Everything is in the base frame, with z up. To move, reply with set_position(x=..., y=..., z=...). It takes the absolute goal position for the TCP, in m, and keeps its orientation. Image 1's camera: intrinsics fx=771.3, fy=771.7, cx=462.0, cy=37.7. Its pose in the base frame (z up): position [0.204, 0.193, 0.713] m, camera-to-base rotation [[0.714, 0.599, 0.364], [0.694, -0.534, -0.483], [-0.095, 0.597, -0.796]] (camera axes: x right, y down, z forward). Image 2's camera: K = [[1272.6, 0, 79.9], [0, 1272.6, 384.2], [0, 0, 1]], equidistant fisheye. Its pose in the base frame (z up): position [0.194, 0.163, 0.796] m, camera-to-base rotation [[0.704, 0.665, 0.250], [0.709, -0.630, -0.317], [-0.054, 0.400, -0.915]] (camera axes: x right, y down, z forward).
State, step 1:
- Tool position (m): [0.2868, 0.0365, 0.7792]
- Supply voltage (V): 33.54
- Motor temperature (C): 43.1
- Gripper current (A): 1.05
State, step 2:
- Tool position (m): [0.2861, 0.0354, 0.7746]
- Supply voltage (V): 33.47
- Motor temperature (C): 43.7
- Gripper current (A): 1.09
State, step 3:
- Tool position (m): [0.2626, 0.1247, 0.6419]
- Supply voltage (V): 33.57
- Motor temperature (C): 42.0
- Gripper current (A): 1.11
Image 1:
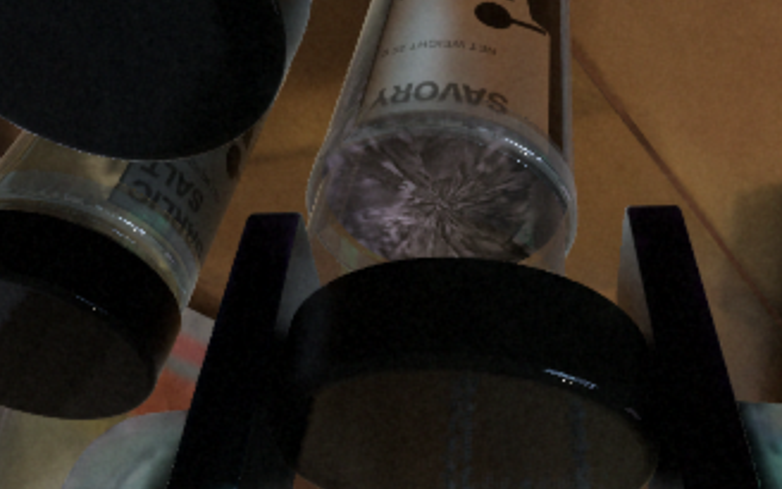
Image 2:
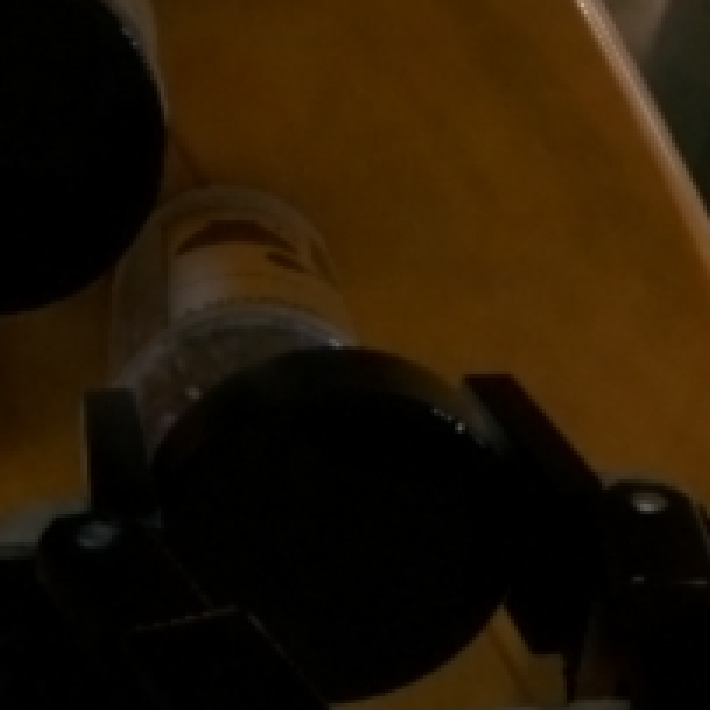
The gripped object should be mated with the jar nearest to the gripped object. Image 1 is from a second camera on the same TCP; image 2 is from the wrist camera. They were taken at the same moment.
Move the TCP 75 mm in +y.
set_position(x=0.2626, y=0.1997, z=0.6419)
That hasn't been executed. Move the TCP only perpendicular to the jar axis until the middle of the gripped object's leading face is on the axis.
set_position(x=0.2625, y=0.1150, z=0.6419)
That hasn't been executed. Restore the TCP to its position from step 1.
set_position(x=0.2868, y=0.0365, z=0.7792)
